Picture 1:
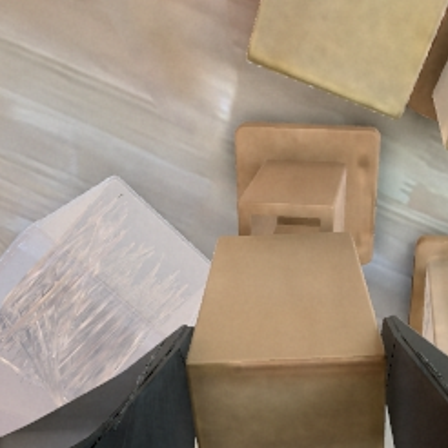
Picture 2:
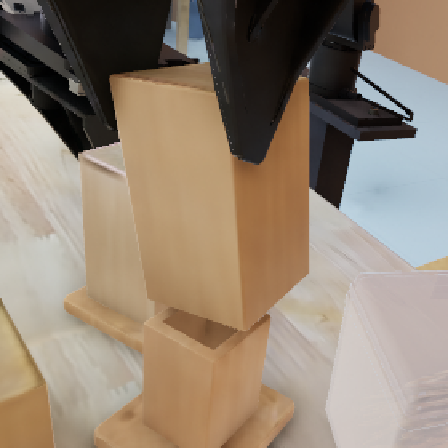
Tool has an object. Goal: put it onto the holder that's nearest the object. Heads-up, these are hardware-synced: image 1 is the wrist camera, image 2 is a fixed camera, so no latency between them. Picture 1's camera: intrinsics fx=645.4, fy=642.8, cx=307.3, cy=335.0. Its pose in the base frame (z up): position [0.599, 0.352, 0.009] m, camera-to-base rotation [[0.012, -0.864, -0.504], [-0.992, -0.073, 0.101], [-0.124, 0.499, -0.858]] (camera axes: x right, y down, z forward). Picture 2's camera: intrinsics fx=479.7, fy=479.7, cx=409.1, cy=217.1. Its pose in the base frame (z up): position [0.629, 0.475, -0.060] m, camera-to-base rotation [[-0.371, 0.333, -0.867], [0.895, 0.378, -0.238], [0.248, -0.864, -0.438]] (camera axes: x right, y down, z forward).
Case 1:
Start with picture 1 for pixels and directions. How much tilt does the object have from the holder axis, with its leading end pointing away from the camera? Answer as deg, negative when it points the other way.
5

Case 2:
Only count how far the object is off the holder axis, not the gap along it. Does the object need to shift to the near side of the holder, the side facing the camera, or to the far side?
near

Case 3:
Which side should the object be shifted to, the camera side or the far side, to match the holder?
The camera side, 12.1 mm.

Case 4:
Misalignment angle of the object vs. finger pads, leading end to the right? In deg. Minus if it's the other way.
-1

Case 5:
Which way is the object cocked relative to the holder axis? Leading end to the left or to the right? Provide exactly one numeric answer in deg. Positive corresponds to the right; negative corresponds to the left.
-8

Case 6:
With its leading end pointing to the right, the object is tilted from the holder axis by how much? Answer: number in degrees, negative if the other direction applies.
-8

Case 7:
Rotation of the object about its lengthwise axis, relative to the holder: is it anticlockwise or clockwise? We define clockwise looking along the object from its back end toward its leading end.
anticlockwise

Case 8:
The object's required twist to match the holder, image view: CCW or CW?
CW
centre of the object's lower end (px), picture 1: [287, 294]
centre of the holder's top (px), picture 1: [285, 248]
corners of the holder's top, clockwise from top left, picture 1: [235, 200], [335, 205], [332, 294], [239, 288]
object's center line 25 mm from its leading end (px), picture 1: [288, 330]
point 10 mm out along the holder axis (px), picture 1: [280, 260]
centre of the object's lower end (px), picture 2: [233, 284]
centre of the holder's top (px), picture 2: [210, 318]
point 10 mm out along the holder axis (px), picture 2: [212, 297]
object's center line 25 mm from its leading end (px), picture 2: [229, 226]
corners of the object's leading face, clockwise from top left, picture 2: [144, 299], [224, 247], [311, 272], [245, 332]
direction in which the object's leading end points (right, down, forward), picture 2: [-0.09, 0.90, 0.42]
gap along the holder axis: 7.0 mm
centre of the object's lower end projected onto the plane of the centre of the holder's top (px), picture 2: [232, 299]
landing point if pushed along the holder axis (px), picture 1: [291, 285]
